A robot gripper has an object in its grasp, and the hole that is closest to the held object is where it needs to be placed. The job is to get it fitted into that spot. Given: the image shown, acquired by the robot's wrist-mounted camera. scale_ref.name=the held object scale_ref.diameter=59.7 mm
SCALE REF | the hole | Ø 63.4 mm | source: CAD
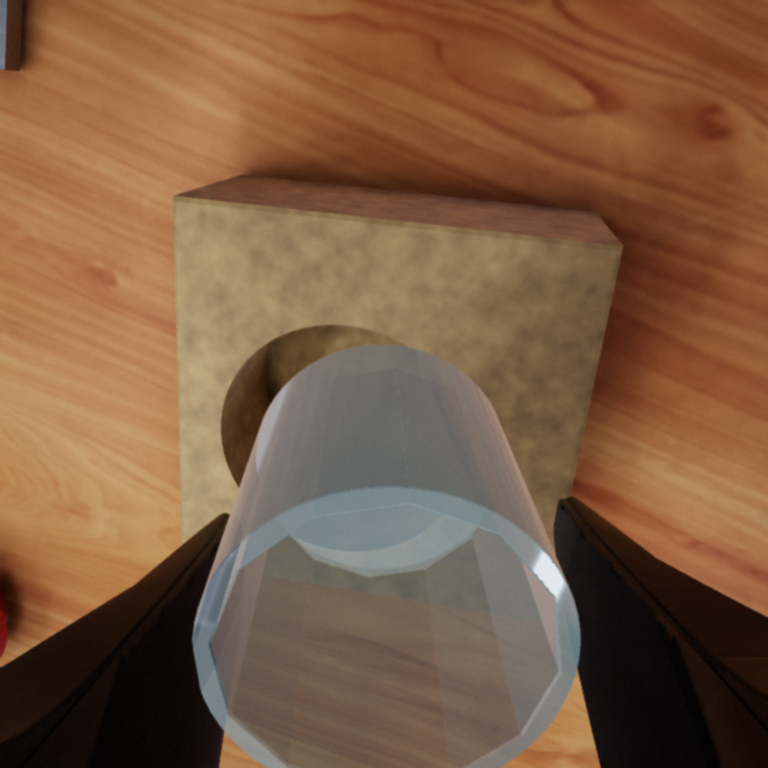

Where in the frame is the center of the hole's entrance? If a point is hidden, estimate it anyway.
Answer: (341,445)

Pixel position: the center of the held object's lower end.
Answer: (380,463)

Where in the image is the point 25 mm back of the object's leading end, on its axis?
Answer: (382,518)

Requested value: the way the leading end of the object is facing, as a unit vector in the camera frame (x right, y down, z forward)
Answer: [-0.02, -0.35, 0.93]

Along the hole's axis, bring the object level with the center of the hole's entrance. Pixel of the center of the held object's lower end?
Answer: (385,447)

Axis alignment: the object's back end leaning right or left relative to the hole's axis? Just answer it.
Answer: right

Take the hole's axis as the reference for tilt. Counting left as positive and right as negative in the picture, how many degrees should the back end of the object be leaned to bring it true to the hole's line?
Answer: 9°

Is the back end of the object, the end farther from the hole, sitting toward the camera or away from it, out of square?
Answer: Toward the camera

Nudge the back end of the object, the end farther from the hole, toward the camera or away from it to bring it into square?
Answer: Away from it

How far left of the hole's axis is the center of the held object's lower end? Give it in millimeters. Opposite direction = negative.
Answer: -10.6

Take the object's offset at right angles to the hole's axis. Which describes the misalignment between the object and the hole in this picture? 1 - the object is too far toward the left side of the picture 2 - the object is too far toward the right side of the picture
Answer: 2

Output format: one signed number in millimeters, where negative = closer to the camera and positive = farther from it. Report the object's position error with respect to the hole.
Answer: -4.1

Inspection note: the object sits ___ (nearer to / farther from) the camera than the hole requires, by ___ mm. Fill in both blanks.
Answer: Nearer to, 4.1 mm
